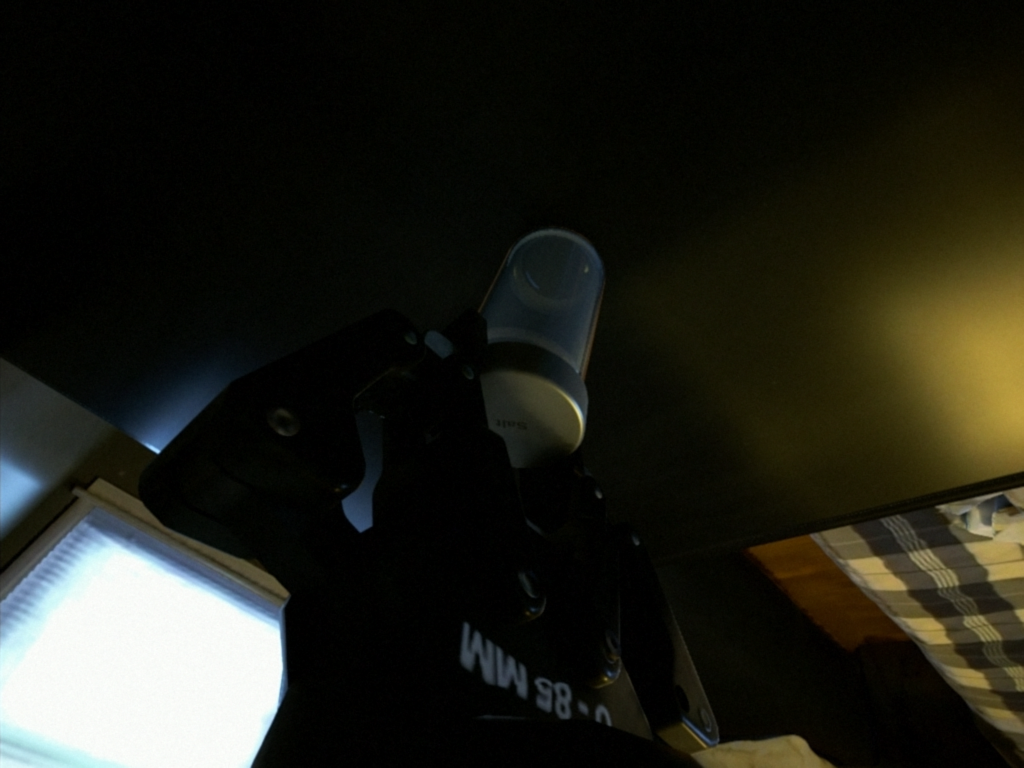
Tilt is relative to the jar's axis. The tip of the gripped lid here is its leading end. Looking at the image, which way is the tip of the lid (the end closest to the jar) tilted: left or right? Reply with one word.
left
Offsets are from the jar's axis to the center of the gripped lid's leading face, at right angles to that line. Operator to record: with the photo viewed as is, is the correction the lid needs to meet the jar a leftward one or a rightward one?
Leftward
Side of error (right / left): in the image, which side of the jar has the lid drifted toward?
Right
